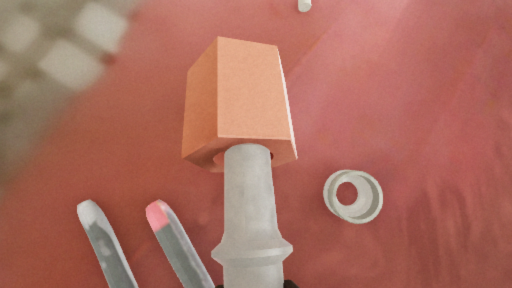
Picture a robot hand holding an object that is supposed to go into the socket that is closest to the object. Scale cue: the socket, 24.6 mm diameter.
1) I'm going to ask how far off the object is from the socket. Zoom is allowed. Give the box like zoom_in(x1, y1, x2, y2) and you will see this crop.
zoom_in(160, 58, 390, 288)
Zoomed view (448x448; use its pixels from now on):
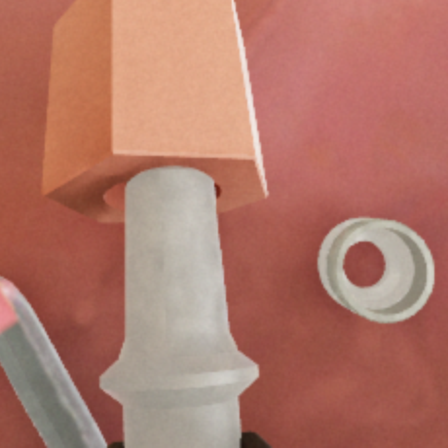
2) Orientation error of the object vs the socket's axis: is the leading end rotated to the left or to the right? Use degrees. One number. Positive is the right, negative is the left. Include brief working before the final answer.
Leading end at [169, 182]
30 mm back along its center line: [179, 362]
If it were straight, that would be at [180, 361]
The difference has a component of 1.6 px to the left
At about 6.44 px/mm, that's 1.6 / 6.44 = 0.2 mm
Its tail end leans asin(0.2 / 30) = 0° that way
So: 0
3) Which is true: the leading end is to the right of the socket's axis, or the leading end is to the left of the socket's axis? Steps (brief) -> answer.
Leading end at [169, 182], socket at [163, 197]
Gap along the axis ≈ 0.7 mm
Pushed straight in, it lands at [169, 178]
Its miss has a component of 7.4 px to the right
Scale that way ≈ 5.04 px/mm
Offset = 7.4 / 5.04 = 1.5 mm
So: right
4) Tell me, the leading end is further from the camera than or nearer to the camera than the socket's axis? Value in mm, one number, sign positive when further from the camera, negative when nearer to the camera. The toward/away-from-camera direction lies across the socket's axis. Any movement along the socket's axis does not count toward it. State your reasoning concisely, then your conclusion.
Leading end at [169, 182], socket at [163, 197]
Gap along the axis ≈ 0.7 mm
Pushed straight in, it lands at [169, 178]
Its miss has a component of 17.8 px nearer to the camera
Scale that way ≈ 1.69 px/mm
Offset = 17.8 / 1.69 = 10.5 mm
So: -10.5
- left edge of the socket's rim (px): [104, 200]
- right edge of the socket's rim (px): [221, 193]
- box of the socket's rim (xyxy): [104, 175, 221, 213]
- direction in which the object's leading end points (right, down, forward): [-0.07, -0.91, 0.41]
